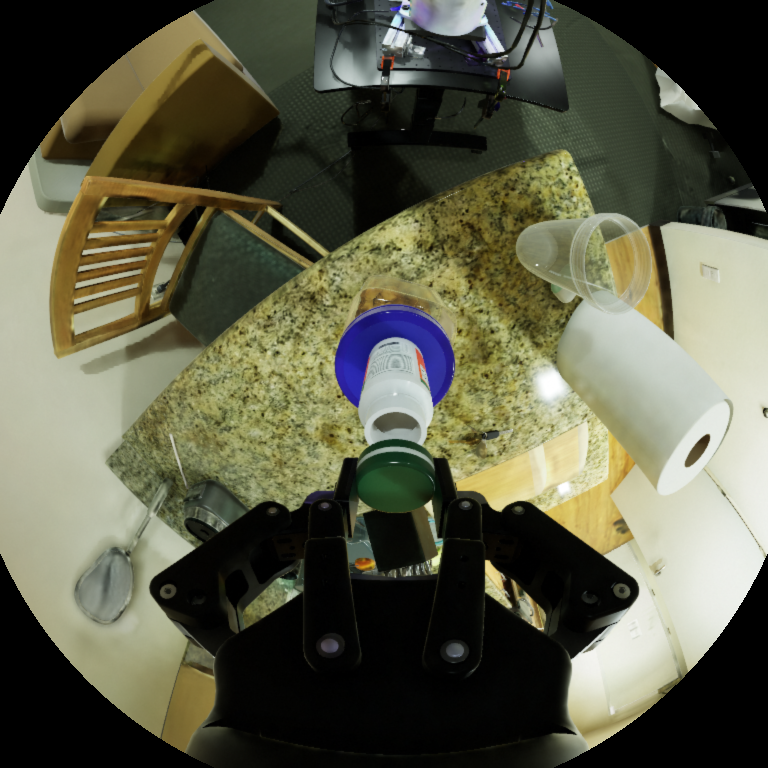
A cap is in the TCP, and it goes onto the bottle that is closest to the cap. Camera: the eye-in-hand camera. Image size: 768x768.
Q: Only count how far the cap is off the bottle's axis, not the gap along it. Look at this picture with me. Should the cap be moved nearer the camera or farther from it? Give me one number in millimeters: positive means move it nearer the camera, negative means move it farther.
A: -5.2 mm
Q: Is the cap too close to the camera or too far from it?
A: Too close
